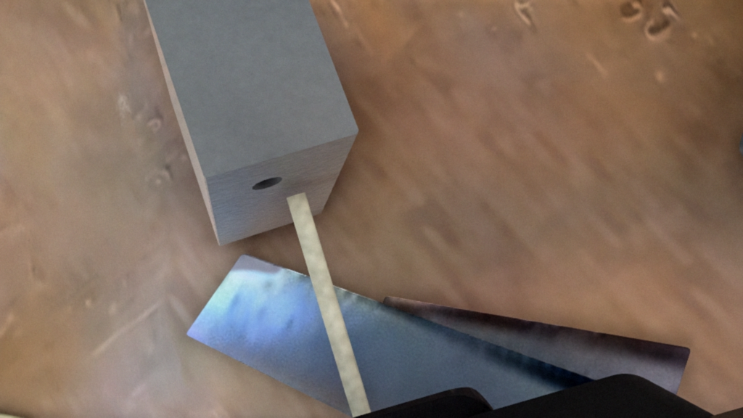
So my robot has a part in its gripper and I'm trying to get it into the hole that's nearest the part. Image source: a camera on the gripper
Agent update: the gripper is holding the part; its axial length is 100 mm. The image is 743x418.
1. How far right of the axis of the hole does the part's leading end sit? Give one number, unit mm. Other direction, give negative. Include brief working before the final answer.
Leading end at (295, 195), hole at (267, 183)
Gap along the axis ≈ 2.4 mm
Pushed straight in, it lands at (292, 186)
Its miss has a component of 22.8 px right
Scale that way ≈ 4.23 px/mm
Offset = 22.8 / 4.23 = 5.4 mm
Final answer: 5.4

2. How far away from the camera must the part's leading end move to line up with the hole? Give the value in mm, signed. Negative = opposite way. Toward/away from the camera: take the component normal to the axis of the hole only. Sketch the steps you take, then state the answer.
Leading end at (295, 195), hole at (267, 183)
Gap along the axis ≈ 2.4 mm
Pushed straight in, it lands at (292, 186)
Its miss has a component of 10.7 px away from the camera
Scale that way ≈ 1.06 px/mm
Offset = 10.7 / 1.06 = 10.1 mm
Final answer: -10.1

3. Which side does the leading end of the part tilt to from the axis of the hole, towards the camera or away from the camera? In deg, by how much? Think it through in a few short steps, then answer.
If it were straight, the part would be seen about 77° from end-on
It's seen about 87° from end-on
Its rear end leans 87 - 77 = 10° away from the camera, so its leading end points towards the camera
Final answer: 10° towards

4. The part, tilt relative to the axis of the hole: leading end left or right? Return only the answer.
Right
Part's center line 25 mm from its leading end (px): (325, 292)
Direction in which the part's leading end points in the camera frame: [-0.29, -0.96, 0.00]
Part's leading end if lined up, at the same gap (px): (270, 193)
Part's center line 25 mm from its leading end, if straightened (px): (330, 291)
